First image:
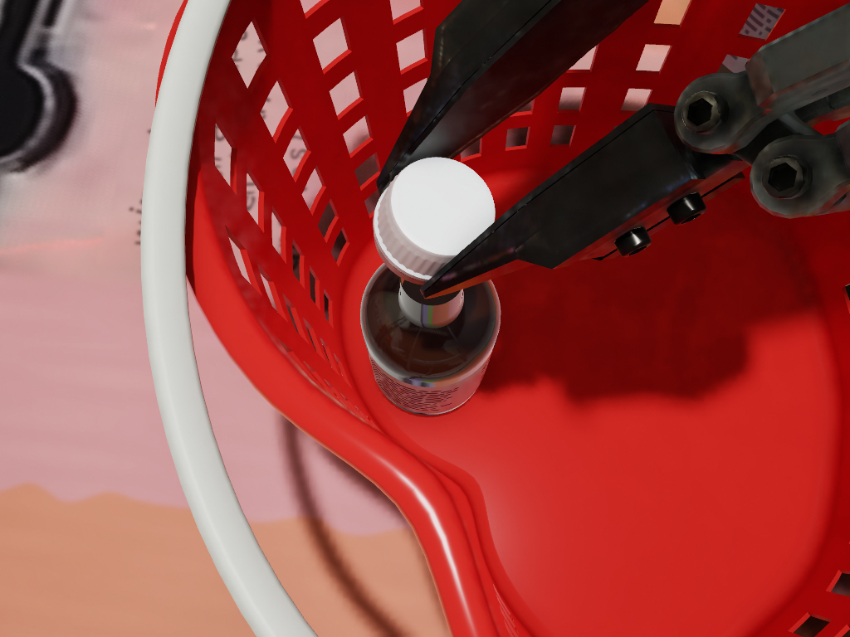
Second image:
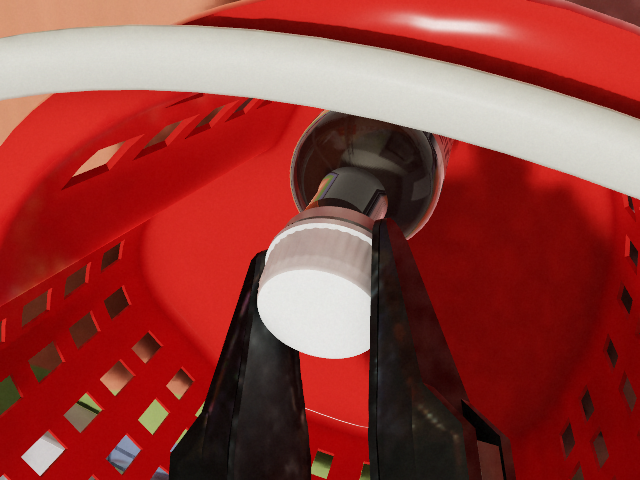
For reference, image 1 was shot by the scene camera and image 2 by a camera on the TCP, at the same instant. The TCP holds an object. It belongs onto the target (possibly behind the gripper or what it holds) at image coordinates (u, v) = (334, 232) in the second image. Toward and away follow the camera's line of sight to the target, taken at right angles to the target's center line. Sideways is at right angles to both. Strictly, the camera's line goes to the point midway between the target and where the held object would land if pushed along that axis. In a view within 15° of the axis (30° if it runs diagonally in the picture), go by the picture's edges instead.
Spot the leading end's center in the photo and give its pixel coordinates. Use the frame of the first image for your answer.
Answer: (424, 237)
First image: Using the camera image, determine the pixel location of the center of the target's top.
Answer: (432, 274)
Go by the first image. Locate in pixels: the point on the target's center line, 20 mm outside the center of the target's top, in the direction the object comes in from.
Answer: (433, 237)
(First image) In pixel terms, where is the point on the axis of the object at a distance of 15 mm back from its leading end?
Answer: (443, 205)
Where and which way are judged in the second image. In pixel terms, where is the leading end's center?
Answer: (338, 253)
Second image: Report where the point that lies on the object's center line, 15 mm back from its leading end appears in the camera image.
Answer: (319, 316)
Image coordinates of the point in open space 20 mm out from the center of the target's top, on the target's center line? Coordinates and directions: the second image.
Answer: (305, 284)
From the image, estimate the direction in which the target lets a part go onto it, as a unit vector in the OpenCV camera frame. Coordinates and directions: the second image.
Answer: [0.26, -0.44, 0.86]
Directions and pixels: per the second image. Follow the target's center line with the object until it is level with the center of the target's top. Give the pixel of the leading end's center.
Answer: (352, 225)
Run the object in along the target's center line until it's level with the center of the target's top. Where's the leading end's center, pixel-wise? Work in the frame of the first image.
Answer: (423, 258)
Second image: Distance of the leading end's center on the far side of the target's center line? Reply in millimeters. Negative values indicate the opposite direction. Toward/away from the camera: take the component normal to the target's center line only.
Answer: -3.2
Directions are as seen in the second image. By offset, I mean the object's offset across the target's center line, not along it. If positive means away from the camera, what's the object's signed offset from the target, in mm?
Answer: -3.2 mm
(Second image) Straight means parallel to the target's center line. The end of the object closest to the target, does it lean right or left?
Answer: It leans left.
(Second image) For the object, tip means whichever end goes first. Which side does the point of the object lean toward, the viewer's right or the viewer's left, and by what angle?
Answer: The viewer's left, 7°
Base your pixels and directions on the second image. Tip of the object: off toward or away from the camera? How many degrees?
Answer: Toward, 12°
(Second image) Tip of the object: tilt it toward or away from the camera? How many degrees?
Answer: Away, 12°
